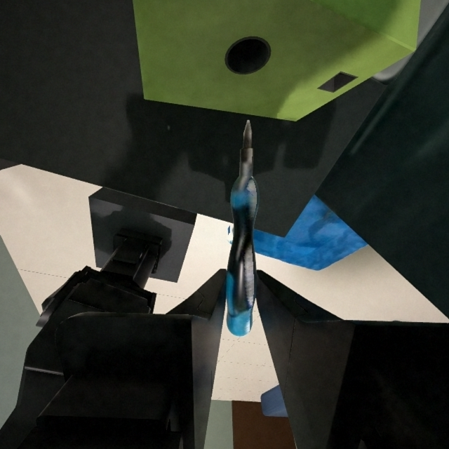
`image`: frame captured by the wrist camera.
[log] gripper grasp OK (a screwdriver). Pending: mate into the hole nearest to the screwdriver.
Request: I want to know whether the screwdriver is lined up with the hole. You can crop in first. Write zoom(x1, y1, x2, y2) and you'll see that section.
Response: zoom(120, 10, 390, 280)
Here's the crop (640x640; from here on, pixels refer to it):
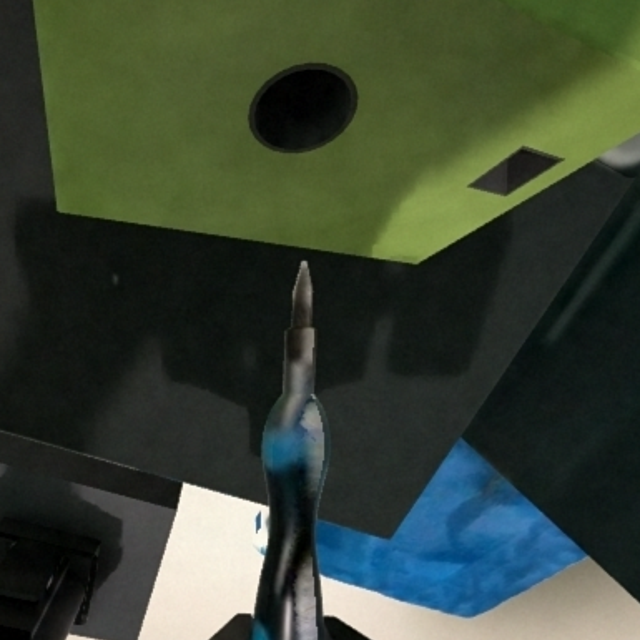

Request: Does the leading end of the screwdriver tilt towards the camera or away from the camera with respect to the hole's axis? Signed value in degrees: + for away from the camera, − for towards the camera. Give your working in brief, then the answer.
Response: If it were straight, the screwdriver would be seen about 67° from end-on
It's seen about 78° from end-on
Its tail end leans 78 - 67 = 11° away from the camera, so its leading end points towards the camera
Answer: -11

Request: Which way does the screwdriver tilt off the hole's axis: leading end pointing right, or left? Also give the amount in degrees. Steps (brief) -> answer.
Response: Leading end at x=304, y=261
50 mm back along its center line: x=291, y=518
If it were straight, that would be at x=313, y=530
The difference has a component of 22.4 px left
At about 4.76 px/mm, that's 22.4 / 4.76 = 4.7 mm
Its tail end leans asin(4.7 / 50) = 5° that way, so its leading end points right
Answer: 5 degrees right
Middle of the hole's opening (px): x=302, y=114
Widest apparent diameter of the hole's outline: 101 px
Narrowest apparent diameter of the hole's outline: 76 px
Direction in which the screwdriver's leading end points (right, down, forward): [0.01, -0.94, -0.33]
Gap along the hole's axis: 25.2 mm
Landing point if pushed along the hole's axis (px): x=299, y=105
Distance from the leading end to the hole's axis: 2.1 mm
